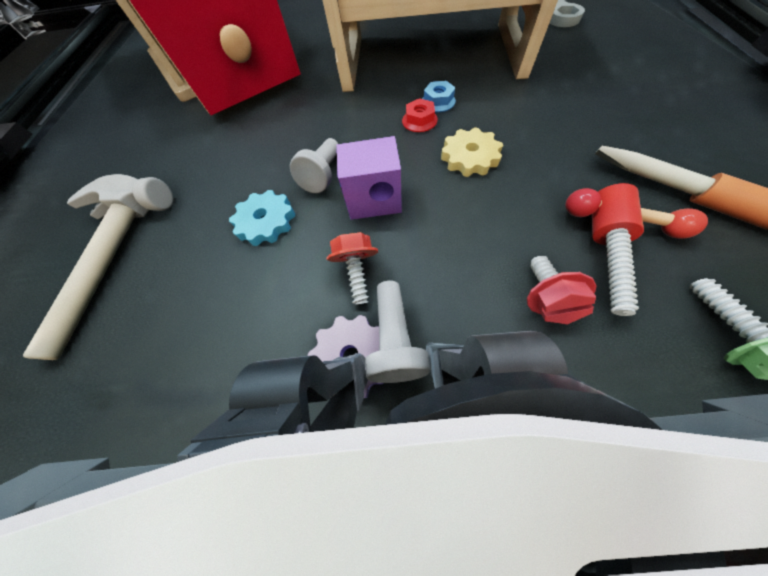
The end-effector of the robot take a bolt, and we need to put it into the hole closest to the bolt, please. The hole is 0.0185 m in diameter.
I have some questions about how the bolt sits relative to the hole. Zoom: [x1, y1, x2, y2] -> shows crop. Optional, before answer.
[200, 150, 470, 420]
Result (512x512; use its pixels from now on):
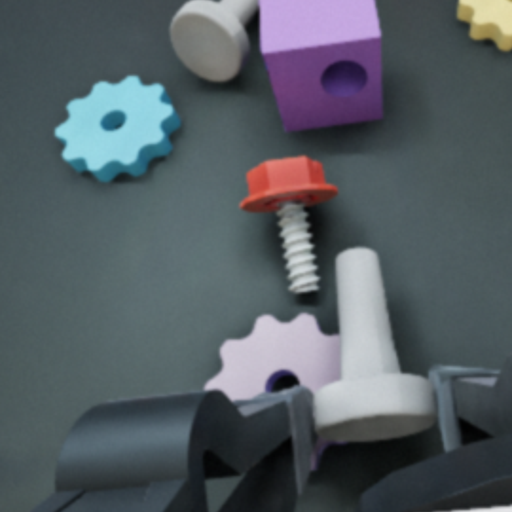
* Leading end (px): [356, 258]
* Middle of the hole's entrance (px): [344, 79]
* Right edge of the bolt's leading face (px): [378, 256]
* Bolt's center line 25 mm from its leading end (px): [364, 327]
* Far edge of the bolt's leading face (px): [358, 269]
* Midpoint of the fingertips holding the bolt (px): [373, 403]
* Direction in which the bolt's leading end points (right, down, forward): [-0.09, -0.85, 0.52]
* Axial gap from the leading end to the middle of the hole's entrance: 76.1 mm
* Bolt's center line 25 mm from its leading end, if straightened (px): [365, 331]
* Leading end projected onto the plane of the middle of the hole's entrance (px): [335, 88]

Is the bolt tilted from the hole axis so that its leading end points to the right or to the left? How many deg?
0 degrees

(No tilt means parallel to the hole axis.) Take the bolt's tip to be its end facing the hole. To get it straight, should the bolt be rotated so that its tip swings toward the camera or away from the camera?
Toward the camera

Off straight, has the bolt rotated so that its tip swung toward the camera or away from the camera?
Away from the camera

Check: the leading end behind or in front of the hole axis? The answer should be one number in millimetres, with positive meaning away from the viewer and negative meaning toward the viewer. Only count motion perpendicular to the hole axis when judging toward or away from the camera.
4.1

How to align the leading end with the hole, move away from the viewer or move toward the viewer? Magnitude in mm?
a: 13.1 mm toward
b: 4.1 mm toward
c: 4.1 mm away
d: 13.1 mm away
b
